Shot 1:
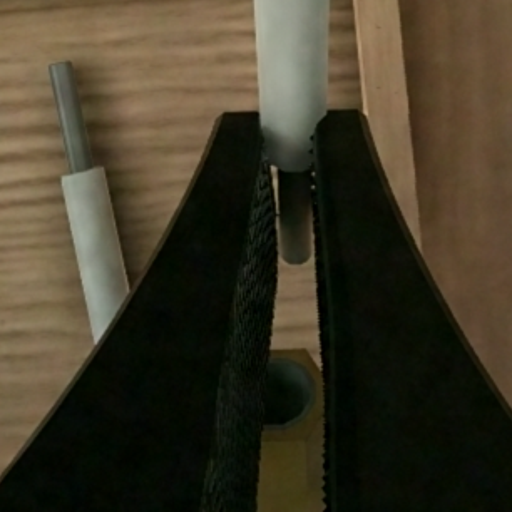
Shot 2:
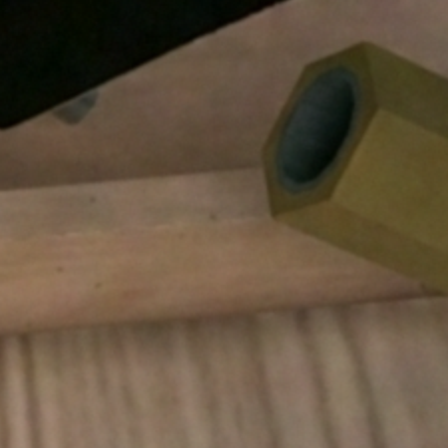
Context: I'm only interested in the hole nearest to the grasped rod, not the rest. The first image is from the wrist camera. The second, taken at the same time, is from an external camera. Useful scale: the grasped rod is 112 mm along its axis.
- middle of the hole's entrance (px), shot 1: (275, 392)
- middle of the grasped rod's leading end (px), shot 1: (296, 252)
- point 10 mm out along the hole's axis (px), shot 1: (272, 346)
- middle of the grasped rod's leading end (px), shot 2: (83, 104)
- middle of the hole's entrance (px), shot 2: (316, 130)
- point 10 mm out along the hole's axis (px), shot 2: (223, 88)
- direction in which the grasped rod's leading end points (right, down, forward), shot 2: [0.78, 0.43, 0.45]
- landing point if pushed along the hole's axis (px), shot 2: (245, 174)
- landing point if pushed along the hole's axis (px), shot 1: (299, 335)

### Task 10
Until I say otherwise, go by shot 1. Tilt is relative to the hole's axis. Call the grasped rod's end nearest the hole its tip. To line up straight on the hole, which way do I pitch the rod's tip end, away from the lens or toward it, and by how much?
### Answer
Toward the lens, 10°

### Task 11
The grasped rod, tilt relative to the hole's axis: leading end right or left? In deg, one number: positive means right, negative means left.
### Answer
-1

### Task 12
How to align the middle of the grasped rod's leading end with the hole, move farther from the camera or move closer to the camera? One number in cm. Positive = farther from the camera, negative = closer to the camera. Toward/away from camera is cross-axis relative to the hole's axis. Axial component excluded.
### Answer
-0.96

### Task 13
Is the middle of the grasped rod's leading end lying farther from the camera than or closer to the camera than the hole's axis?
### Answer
farther
